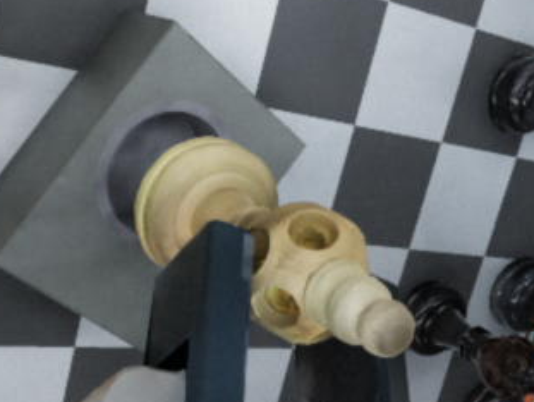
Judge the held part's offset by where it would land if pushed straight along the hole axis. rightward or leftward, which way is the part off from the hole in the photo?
leftward
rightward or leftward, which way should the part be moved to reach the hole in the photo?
rightward
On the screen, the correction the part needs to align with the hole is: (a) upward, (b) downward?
(b) downward
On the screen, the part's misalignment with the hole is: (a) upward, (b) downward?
(a) upward
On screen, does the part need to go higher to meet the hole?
No
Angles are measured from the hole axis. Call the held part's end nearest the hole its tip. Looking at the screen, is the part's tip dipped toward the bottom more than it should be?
Yes
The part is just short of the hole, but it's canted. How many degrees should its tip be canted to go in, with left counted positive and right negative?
+3°
